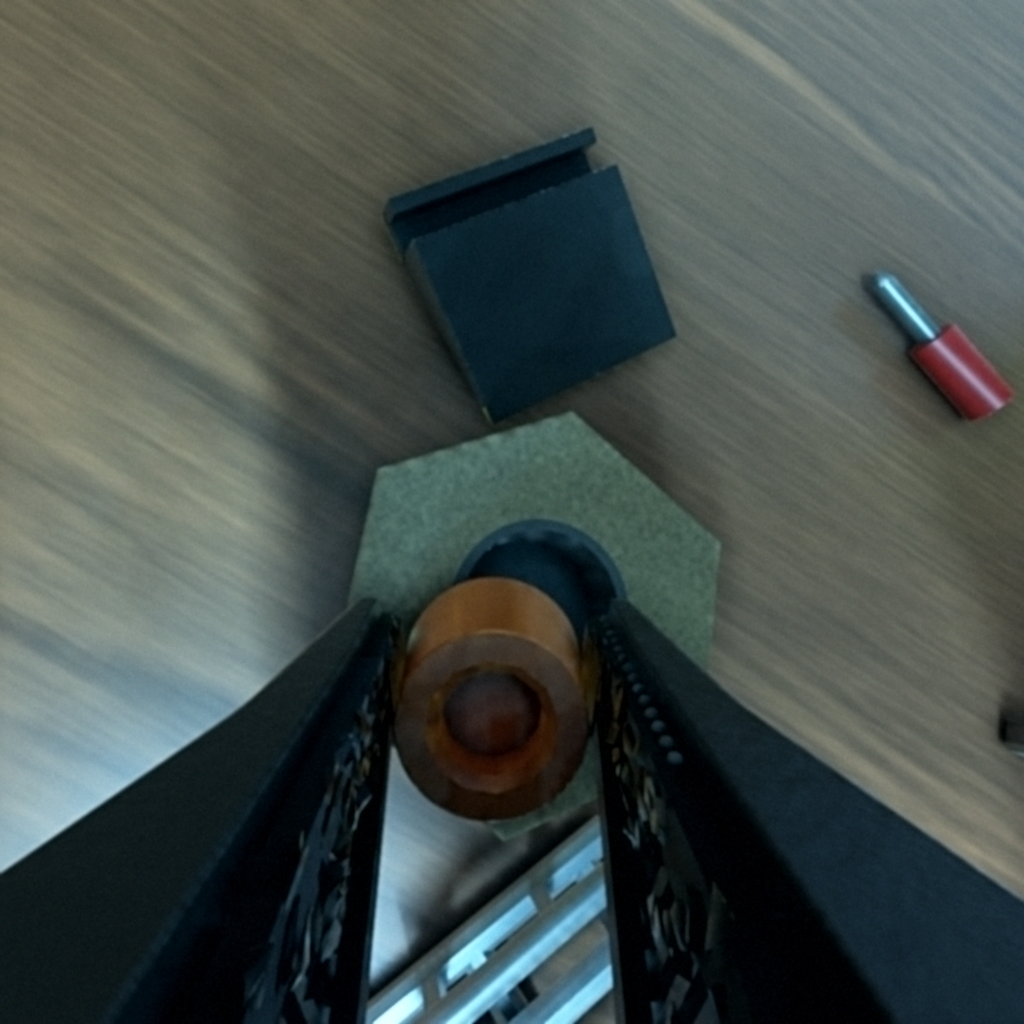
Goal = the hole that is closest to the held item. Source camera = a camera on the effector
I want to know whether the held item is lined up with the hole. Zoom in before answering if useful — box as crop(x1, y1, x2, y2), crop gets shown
crop(240, 380, 750, 890)
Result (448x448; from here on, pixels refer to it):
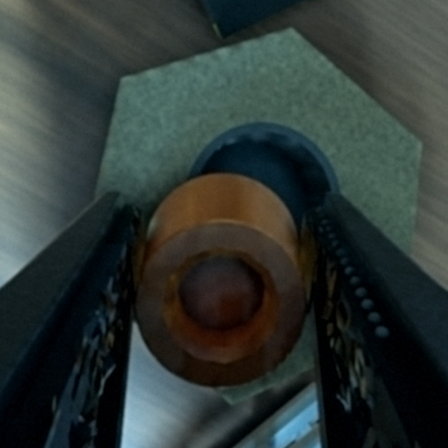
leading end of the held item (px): [222, 248]
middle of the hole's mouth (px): [264, 202]
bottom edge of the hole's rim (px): [265, 276]
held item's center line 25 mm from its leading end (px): [221, 297]
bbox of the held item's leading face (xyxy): [146, 173, 297, 323]
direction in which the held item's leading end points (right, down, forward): [-0.03, -0.04, 1.00]
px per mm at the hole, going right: 4.5
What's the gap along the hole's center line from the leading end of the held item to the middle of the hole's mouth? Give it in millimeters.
Hard to tell when looking along the axis: probably 4 to 17 mm. A look from the side would help.
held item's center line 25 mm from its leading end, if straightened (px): [249, 258]
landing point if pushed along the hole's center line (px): [216, 246]
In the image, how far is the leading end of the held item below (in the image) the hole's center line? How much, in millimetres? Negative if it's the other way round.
+9
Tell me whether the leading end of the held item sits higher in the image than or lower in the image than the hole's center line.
lower
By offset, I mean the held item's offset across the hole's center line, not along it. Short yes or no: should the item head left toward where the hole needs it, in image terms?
No
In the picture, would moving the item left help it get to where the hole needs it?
No
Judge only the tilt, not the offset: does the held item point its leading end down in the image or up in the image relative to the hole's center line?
up
